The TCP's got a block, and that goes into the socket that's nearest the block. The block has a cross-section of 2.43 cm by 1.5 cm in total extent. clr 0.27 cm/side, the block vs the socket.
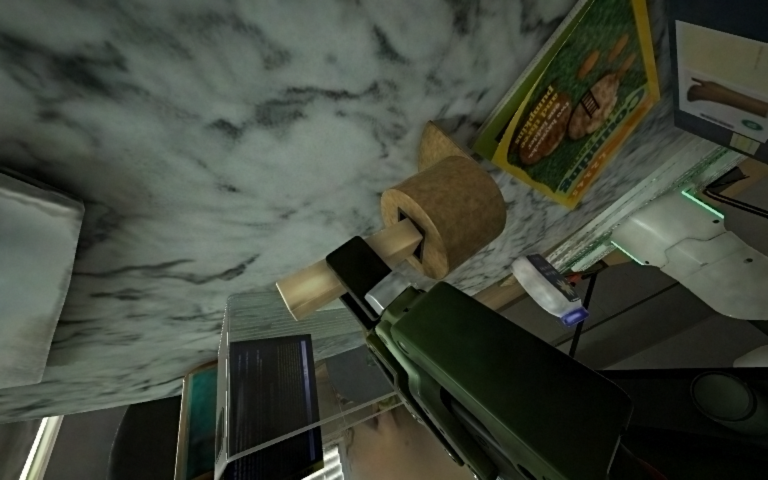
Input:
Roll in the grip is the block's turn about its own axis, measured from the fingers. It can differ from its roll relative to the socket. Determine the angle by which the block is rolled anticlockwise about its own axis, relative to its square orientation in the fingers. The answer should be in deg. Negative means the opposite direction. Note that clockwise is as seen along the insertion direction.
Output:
0
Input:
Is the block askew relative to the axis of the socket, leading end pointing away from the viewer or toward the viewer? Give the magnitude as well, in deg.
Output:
Away, 6°
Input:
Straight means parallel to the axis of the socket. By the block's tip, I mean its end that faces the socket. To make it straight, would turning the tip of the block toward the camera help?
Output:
Yes
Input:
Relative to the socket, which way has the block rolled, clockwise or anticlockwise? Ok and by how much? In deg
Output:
Clockwise, 13°
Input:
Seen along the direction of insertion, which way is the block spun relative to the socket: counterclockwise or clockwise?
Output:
It's spun clockwise.
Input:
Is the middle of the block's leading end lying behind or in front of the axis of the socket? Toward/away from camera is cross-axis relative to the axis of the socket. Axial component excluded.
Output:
In front
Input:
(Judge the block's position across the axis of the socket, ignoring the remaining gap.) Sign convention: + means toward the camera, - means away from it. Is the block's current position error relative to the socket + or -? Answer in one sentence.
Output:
The error is +.
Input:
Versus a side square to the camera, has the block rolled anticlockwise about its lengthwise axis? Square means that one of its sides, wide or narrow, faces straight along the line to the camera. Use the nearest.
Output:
Yes
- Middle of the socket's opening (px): (410, 236)
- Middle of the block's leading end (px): (410, 237)
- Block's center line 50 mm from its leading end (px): (336, 276)
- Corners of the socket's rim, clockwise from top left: (400, 211), (422, 232), (419, 259), (400, 240)
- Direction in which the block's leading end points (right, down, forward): [0.82, -0.42, 0.39]
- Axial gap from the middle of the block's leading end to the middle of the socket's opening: 3.3 mm
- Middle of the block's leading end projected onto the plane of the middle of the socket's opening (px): (414, 234)
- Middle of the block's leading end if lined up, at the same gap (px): (406, 239)
